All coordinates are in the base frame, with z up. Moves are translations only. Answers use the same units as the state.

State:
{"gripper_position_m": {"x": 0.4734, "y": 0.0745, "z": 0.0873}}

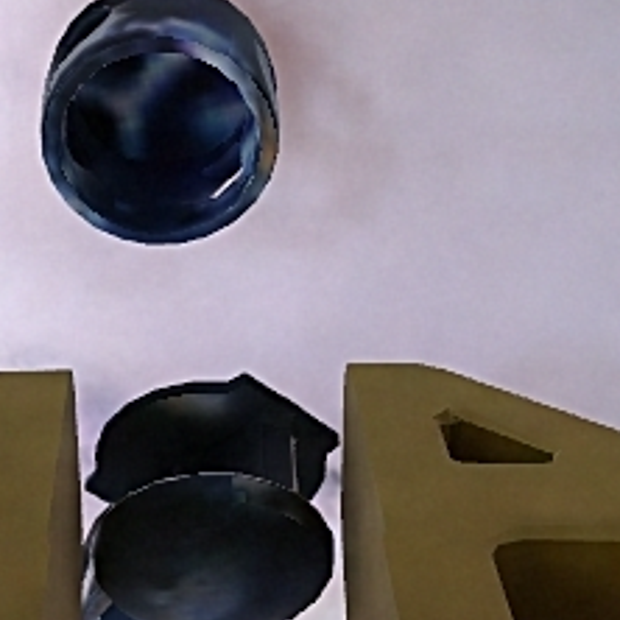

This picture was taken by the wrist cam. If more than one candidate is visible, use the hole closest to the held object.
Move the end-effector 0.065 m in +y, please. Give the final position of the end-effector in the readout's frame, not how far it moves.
{"x": 0.4734, "y": 0.1395, "z": 0.0873}

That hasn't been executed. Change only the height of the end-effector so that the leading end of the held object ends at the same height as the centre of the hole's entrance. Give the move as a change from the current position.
{"x": 0.0000, "y": 0.0000, "z": -0.0219}
